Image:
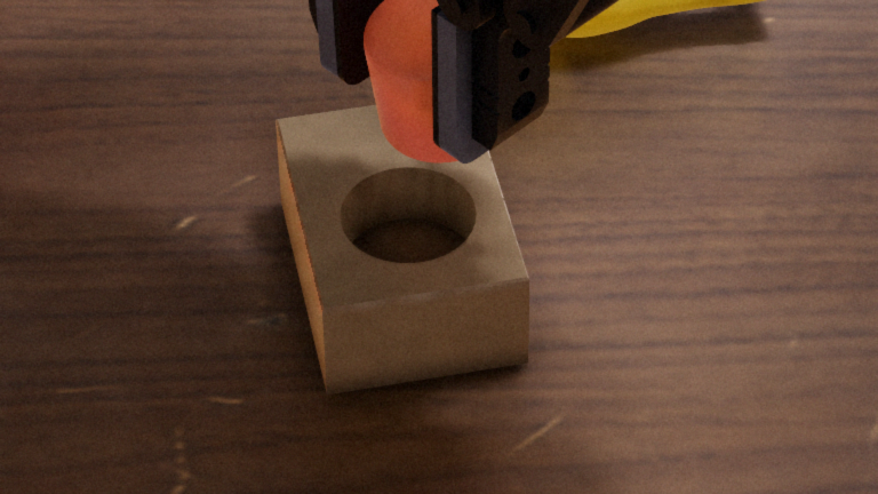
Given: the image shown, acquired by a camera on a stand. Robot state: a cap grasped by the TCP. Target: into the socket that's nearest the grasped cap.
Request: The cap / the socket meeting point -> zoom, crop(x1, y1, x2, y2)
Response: crop(310, 0, 670, 360)
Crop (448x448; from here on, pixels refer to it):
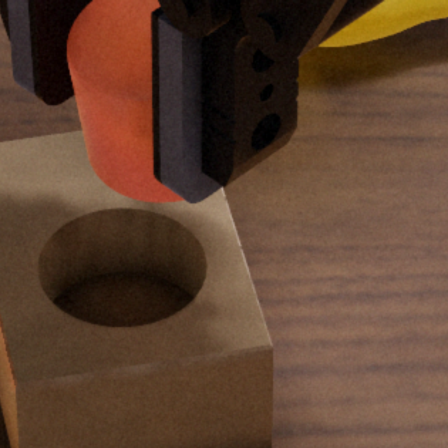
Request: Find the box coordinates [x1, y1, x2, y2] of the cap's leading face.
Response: [87, 74, 252, 203]
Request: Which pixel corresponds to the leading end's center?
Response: (169, 138)
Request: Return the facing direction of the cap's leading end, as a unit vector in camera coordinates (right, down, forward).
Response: [0.13, 0.61, 0.78]
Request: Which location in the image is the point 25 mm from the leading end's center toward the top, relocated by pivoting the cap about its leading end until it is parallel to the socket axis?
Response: (168, 21)
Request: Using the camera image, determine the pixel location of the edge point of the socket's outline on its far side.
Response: (121, 208)
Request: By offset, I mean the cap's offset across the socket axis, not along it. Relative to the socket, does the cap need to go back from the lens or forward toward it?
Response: Forward toward the lens, 5.8 mm.
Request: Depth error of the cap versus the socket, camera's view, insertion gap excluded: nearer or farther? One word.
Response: farther
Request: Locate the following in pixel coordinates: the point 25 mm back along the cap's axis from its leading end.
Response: (149, 35)
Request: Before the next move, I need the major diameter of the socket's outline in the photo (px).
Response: 169 px
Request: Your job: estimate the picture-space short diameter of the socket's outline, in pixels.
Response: 118 px
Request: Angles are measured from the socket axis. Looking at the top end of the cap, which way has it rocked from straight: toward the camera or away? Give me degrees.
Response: Toward the camera, 7°
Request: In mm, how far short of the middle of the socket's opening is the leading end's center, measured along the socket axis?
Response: 23.3 mm
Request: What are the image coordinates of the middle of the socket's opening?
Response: (122, 266)
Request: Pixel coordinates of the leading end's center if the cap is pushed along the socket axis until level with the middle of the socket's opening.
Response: (170, 241)
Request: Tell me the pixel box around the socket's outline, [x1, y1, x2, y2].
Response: [37, 208, 206, 327]
